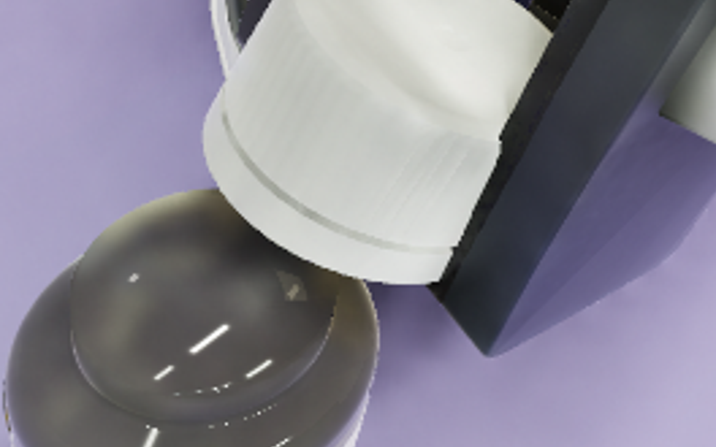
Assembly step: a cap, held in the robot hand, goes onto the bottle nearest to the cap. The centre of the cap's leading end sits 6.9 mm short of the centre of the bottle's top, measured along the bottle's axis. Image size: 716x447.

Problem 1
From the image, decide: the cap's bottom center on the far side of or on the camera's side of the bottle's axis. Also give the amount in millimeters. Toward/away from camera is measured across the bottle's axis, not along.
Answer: 5.2 mm to the far side

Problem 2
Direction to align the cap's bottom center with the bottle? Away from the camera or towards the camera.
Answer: Towards

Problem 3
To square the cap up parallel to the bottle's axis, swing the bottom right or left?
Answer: Right

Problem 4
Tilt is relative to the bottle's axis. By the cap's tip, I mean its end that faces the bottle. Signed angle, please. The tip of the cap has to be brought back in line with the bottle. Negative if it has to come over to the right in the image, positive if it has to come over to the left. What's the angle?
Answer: -16.2°

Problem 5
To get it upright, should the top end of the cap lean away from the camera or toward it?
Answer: toward

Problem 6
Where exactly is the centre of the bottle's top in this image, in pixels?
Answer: [213, 280]

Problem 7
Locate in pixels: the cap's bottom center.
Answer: [365, 172]

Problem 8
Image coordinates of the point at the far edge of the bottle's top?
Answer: [232, 187]

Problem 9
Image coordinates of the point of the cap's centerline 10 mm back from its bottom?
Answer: [429, 72]

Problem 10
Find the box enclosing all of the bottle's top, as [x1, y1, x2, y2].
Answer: [71, 189, 337, 386]

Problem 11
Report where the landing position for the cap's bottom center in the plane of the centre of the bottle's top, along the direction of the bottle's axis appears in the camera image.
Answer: [353, 226]

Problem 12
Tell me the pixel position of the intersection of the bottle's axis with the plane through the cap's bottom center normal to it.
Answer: [217, 225]
